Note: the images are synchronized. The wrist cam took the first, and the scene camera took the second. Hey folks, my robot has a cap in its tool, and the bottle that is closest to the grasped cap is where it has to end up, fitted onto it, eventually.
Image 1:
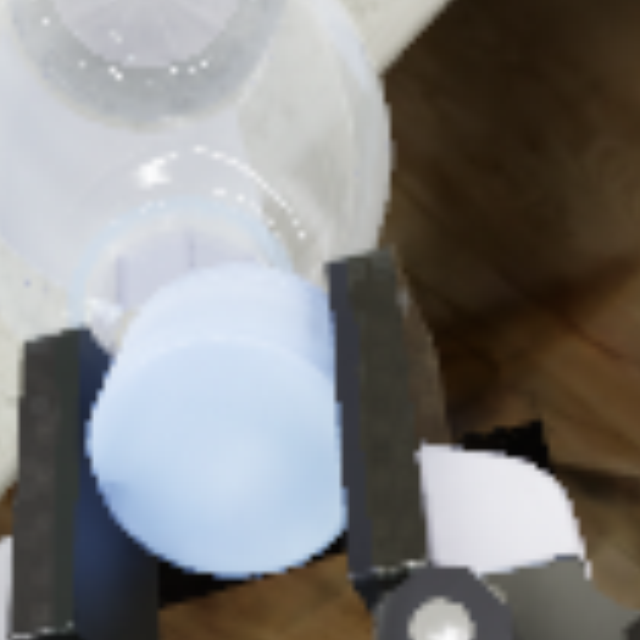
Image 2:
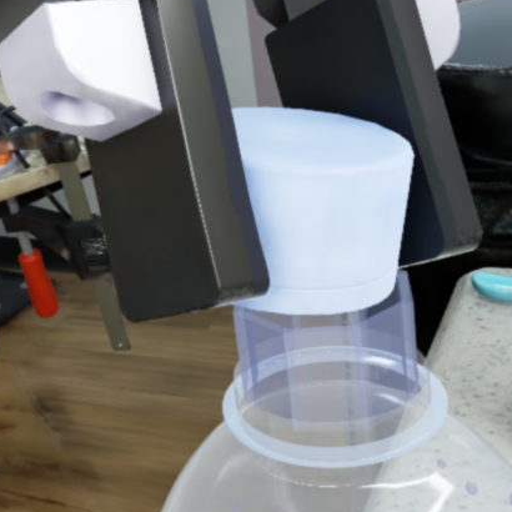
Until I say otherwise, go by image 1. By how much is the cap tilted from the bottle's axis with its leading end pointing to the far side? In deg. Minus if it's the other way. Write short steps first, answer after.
Leading end at (245, 383)
10 mm back along its center line: (234, 424)
If it were straight, that would be at (254, 427)
The difference has a component of 5.2 px to the near side
At about 7.77 px/mm, that's 5.2 / 7.77 = 0.7 mm
Its tail end leans asin(0.7 / 10) = 4° that way, so its leading end points to the far side
So: 4
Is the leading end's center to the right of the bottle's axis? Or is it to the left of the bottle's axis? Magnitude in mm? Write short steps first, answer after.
Leading end at (245, 383), bottle at (190, 367)
Gap along the axis ≈ 5.7 mm
Pushed straight on, it lands at (241, 360)
Its miss has a component of 51.1 px right
Scale that way ≈ 8.25 px/mm
Offset = 51.1 / 8.25 = 6.2 mm
So: 6.2 mm right
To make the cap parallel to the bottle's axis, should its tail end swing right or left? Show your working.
Leading end at (245, 383)
10 mm back along its center line: (234, 424)
If it were straight, that would be at (254, 427)
The difference has a component of 18.6 px left
At about 9.11 px/mm, that's 18.6 / 9.11 = 2.0 mm
Its tail end leans asin(2.0 / 10) = 12° that way, so its leading end points right
So: right
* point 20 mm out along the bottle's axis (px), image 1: (200, 457)
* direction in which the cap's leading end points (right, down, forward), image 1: [0.16, -0.42, 0.90]
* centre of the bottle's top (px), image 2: (320, 291)
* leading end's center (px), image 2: (275, 267)
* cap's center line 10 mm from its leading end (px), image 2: (284, 196)
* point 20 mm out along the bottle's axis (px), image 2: (306, 154)
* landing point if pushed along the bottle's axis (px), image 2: (280, 305)
